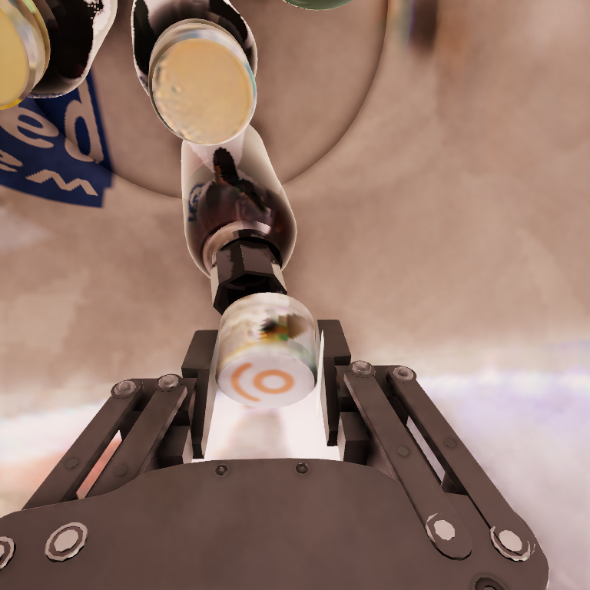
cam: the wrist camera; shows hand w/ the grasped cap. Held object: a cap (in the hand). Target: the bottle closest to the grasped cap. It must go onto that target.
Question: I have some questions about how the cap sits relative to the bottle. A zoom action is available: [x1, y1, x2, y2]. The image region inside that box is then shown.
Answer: [180, 230, 350, 400]
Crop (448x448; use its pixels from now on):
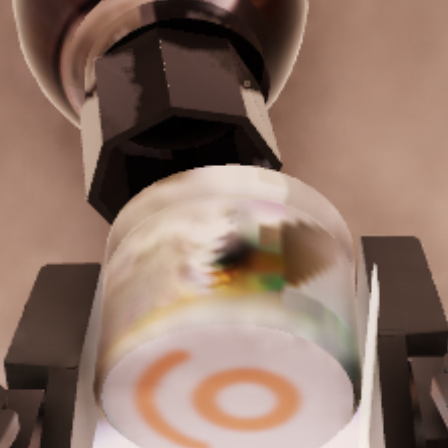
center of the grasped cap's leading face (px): (231, 258)
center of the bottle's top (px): (185, 182)
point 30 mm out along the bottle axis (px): (217, 360)
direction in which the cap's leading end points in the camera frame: [-0.03, -0.69, 0.73]
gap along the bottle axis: 15 mm
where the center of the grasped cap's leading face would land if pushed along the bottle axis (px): (215, 179)
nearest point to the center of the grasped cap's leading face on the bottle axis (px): (199, 262)
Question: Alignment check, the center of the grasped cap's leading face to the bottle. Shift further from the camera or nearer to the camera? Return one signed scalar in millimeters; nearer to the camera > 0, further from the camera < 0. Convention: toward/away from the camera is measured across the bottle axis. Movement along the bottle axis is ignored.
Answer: 1
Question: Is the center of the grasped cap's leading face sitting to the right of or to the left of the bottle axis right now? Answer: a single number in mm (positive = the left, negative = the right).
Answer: -4
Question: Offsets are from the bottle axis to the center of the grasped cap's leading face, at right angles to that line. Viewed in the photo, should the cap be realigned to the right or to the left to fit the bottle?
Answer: Left
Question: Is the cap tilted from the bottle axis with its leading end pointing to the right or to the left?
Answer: right
